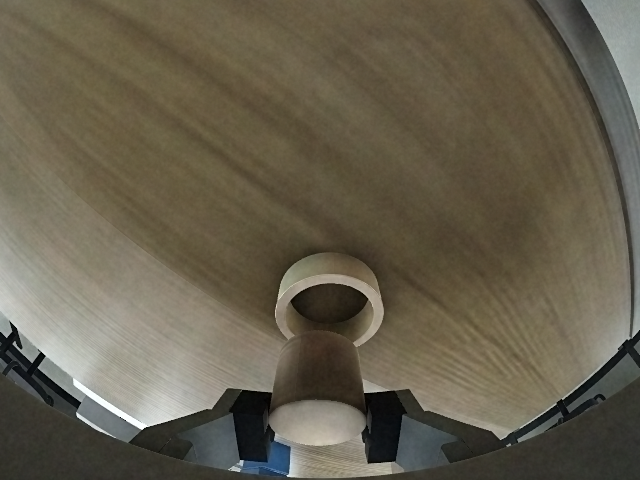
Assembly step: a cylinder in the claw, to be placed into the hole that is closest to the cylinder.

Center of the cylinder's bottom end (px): (319, 358)
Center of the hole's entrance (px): (329, 318)
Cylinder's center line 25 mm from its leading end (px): (317, 415)
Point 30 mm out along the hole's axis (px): (331, 388)
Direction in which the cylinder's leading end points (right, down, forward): [0.01, -0.37, 0.93]
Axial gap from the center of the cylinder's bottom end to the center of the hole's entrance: 10 mm
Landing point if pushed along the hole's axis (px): (319, 338)
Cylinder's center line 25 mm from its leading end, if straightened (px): (318, 419)
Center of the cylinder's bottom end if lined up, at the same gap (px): (330, 339)
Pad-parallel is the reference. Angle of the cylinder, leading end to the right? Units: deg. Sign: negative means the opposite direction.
0
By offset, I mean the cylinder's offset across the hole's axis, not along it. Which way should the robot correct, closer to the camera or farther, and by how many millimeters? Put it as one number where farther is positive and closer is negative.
-11 mm
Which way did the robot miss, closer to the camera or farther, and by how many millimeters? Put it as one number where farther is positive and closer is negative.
+11 mm
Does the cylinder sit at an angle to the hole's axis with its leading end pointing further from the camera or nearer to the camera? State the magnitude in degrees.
Further, 6°
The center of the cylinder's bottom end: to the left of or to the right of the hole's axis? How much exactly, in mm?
Left, 4 mm
